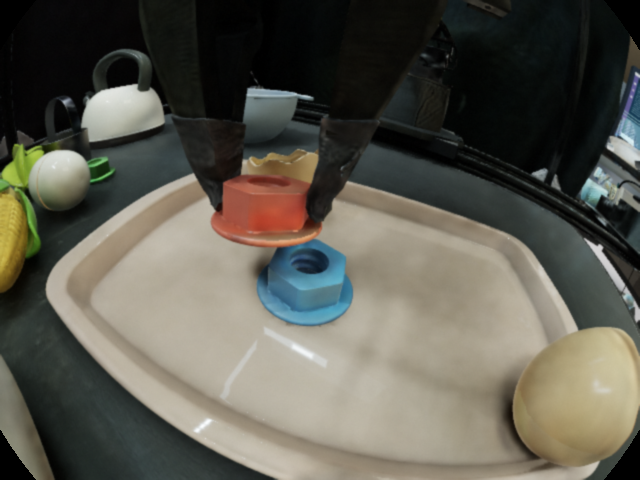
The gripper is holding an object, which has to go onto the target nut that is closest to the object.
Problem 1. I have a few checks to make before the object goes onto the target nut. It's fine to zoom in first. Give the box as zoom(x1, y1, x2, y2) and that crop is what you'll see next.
zoom(110, 80, 400, 370)
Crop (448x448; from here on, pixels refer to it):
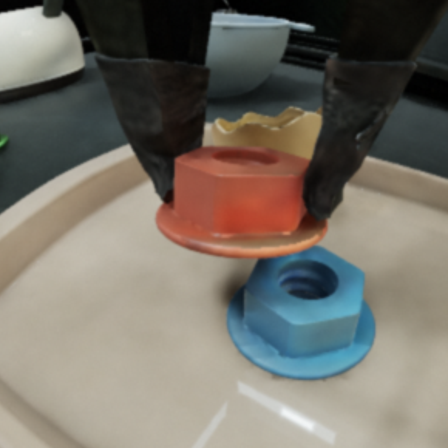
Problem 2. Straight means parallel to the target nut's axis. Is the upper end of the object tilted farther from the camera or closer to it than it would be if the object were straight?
farther
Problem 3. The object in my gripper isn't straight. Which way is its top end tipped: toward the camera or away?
Away from the camera.
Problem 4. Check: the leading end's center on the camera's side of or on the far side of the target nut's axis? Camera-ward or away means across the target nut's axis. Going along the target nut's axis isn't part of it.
Far side
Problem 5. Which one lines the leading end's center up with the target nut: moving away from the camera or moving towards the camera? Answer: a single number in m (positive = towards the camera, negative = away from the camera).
+0.0032
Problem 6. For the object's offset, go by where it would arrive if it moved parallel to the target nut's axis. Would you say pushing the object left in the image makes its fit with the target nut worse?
Yes
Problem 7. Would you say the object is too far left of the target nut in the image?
Yes
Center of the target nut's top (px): (308, 278)
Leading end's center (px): (241, 221)
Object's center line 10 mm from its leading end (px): (244, 173)
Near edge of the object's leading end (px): (229, 260)
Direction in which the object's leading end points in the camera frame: [-0.13, 0.90, 0.41]
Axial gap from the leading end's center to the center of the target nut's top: 0.0103 m
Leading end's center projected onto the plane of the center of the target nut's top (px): (240, 262)
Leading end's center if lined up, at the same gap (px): (314, 237)
